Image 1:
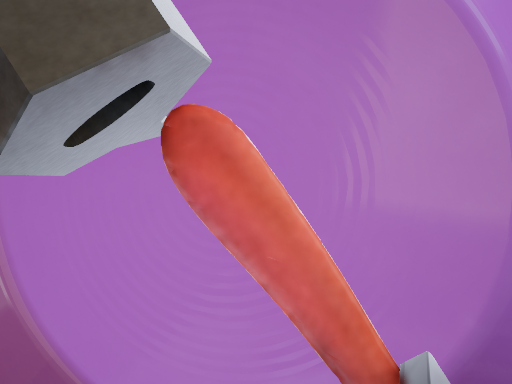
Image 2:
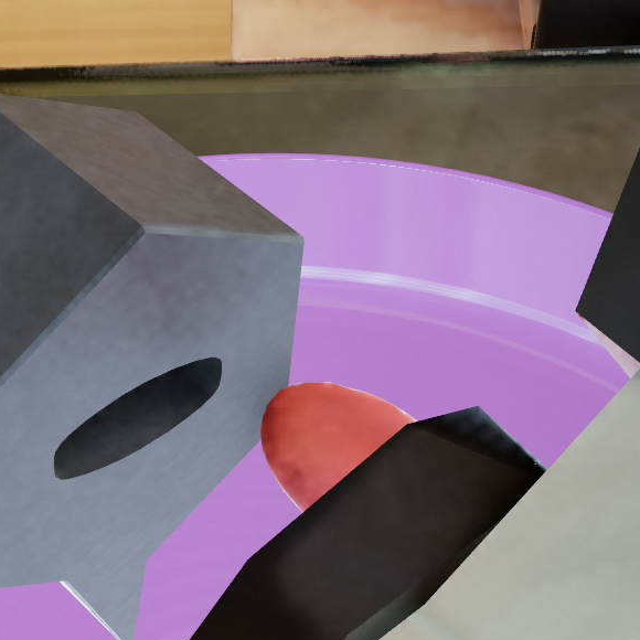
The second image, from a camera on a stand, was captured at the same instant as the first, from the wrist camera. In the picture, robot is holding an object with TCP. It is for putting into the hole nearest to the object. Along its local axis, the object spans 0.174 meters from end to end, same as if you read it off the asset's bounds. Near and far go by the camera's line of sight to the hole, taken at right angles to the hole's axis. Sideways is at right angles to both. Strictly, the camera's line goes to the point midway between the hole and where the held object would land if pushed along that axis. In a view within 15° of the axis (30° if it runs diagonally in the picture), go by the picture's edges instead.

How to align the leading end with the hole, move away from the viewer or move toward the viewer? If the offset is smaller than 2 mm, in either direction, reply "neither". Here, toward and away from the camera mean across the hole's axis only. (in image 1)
away

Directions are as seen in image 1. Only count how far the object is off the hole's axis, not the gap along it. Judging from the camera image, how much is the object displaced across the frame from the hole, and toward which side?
12 mm toward the right

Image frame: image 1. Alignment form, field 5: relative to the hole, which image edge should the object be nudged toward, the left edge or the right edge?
Left edge

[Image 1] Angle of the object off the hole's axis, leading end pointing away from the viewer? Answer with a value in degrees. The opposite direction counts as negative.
-5.4

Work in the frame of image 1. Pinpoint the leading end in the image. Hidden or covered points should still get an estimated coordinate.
[173, 108]

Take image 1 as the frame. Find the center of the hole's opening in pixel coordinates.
[109, 114]

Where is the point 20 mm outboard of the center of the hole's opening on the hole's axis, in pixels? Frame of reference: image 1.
[157, 189]

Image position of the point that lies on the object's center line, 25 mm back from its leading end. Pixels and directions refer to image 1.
[241, 206]

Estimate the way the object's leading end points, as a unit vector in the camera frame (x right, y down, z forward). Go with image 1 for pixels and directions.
[-0.57, -0.82, -0.01]

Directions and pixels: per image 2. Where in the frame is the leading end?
[280, 391]

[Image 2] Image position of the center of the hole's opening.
[139, 418]

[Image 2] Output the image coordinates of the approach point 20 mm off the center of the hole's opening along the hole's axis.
[254, 519]

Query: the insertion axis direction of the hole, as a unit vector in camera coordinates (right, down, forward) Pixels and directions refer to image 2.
[-0.58, -0.59, 0.56]

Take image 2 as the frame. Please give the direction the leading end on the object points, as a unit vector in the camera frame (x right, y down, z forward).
[-0.58, -0.65, 0.48]

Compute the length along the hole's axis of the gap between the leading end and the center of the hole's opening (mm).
9

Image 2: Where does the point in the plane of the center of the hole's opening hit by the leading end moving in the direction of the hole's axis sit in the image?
[230, 350]

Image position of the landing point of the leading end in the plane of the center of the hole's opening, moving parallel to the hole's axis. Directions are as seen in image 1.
[151, 75]
